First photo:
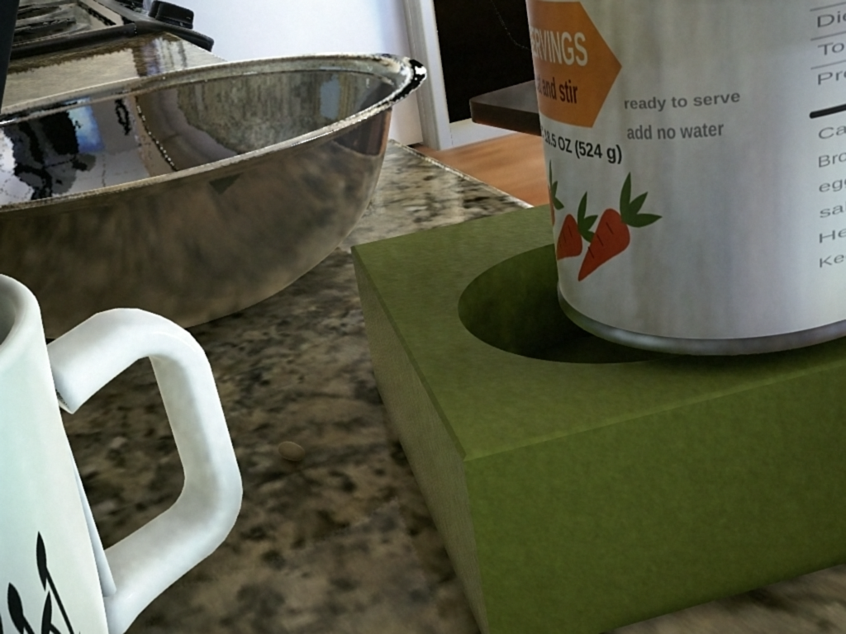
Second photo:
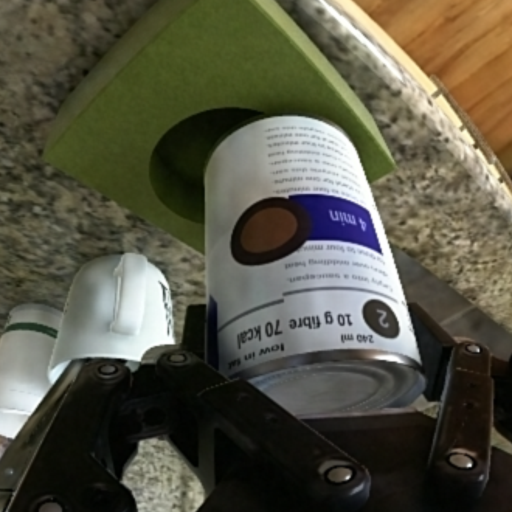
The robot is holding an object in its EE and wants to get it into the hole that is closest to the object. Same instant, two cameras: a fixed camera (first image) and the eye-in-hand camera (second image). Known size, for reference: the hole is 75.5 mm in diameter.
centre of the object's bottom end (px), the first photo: [726, 280]
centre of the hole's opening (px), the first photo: [617, 289]
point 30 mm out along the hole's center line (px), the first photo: [607, 166]
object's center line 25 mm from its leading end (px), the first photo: [721, 172]
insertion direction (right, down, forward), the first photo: [0.15, 0.91, 0.40]
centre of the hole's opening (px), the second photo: [228, 173]
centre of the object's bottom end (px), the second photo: [282, 175]
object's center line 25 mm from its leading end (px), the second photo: [289, 213]
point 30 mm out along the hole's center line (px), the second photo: [232, 219]
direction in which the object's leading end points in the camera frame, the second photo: [-0.02, -0.84, 0.55]
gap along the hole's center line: 3.5 mm
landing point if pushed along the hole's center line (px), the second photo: [281, 171]
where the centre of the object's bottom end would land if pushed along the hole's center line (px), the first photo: [727, 295]
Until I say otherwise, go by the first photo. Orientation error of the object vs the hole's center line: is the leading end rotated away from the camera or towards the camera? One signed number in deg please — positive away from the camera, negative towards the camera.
0
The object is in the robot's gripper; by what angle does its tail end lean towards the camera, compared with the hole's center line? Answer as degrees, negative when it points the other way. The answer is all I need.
0
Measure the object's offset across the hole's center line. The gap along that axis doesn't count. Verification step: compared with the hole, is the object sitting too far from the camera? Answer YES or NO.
NO
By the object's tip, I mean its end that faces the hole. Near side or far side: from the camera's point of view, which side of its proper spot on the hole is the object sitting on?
Near side
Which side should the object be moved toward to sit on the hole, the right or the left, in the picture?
left
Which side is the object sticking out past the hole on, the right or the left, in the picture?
right
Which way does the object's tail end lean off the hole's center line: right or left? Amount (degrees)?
1° left
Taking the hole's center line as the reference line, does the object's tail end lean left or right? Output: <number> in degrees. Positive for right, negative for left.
-1
